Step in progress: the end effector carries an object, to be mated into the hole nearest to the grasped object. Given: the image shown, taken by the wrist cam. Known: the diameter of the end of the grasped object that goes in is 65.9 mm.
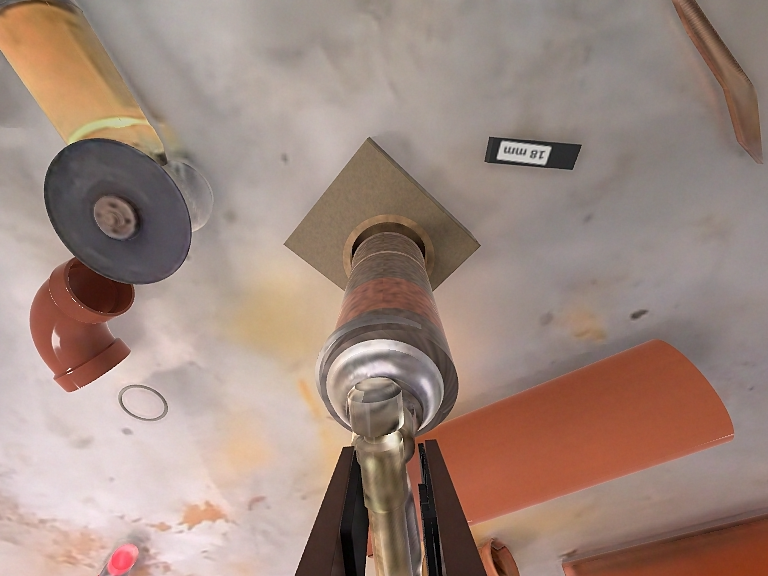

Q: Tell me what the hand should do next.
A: Tilt the object's tail end 2° away from the camera, pivoting on its leading end. Shift the object 6.1 mm towards the camera. Then guide it straight in.
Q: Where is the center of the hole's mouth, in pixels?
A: x=388, y=260
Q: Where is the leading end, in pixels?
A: x=388, y=267
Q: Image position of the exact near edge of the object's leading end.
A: x=387, y=231
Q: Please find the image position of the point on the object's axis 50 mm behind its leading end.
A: x=388, y=288
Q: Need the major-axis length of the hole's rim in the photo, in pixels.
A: 77 px
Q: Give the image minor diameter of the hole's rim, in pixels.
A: 72 px
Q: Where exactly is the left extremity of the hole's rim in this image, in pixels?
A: x=350, y=260
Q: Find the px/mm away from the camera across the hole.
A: 1.0
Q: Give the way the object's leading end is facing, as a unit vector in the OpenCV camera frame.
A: [0.01, -0.39, 0.92]
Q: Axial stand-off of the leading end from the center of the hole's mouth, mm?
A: Unclear from this far: probably 0 to 29 mm. A closer look would settle it.
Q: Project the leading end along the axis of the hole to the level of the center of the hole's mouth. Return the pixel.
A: x=388, y=266
